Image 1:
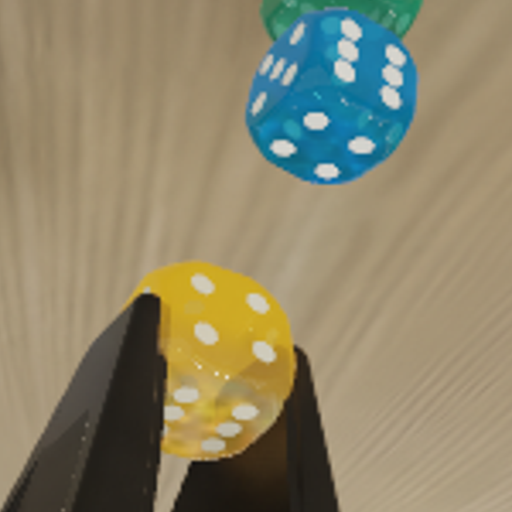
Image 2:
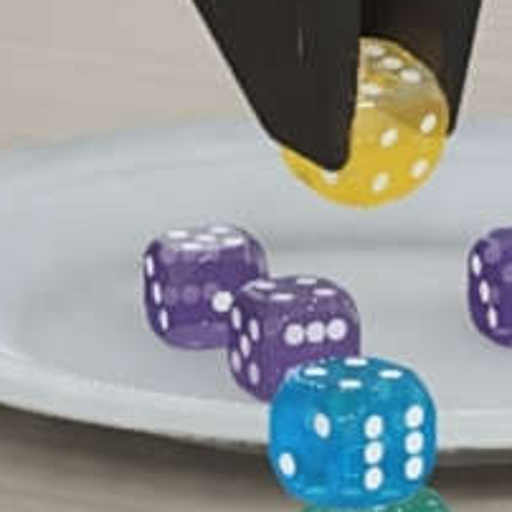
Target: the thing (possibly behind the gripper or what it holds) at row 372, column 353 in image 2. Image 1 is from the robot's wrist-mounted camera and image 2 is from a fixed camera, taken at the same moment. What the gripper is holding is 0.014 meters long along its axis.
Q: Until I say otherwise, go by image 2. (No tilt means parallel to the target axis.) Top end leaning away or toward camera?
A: toward
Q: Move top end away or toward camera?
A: away
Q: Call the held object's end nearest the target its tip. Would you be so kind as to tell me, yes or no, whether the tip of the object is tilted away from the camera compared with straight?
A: Yes
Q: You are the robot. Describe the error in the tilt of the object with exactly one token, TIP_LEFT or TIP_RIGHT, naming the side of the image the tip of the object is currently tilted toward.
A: TIP_LEFT
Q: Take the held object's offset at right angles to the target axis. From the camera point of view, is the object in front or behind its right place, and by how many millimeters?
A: Behind, 11 mm
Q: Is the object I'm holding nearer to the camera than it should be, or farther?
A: It's farther than it should be.
